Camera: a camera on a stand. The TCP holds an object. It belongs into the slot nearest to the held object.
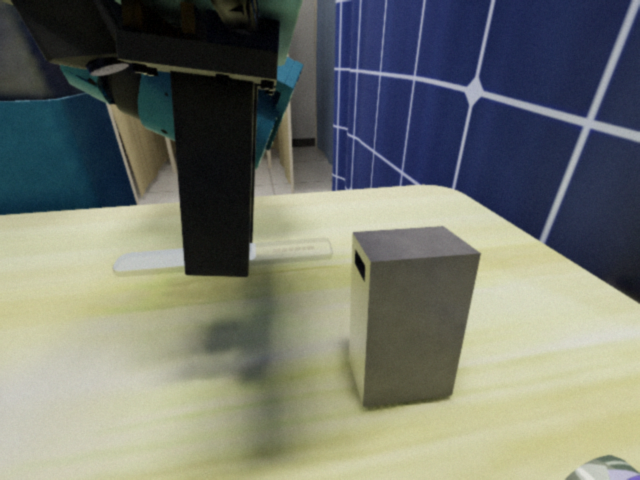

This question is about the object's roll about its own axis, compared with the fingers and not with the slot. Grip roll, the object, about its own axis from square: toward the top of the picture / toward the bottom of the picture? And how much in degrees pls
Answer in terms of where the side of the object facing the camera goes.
Down, 14 degrees
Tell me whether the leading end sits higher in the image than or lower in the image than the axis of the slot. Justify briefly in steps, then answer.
Leading end at [331, 247], slot at [359, 264]
Gap along the axis ≈ 12.0 mm
Pushed straight in, it lands at [357, 245]
Its miss has a component of 19.3 px toward the top of the picture
Scale that way ≈ 2.27 px/mm
Offset = 19.3 / 2.27 = 8.5 mm
=> Higher
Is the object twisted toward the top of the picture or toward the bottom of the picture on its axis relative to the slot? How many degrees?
Down, 13 degrees
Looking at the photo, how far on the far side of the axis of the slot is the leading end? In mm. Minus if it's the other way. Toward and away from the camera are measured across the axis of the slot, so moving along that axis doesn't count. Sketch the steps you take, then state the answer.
Leading end at [331, 247], slot at [359, 264]
Gap along the axis ≈ 12.0 mm
Pushed straight in, it lands at [357, 245]
Its miss has a component of 0.5 px further from the camera
Scale that way ≈ 0.53 px/mm
Offset = 0.5 / 0.53 = 0.9 mm
=> 0.9
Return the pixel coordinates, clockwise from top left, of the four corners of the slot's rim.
[355, 248], [365, 266], [364, 282], [354, 263]
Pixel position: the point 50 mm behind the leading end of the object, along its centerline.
[213, 257]
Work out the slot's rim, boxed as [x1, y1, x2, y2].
[354, 248, 365, 282]
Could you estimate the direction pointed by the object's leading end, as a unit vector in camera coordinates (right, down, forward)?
[0.99, -0.08, 0.11]
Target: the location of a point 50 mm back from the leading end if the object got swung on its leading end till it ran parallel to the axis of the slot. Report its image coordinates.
[213, 255]
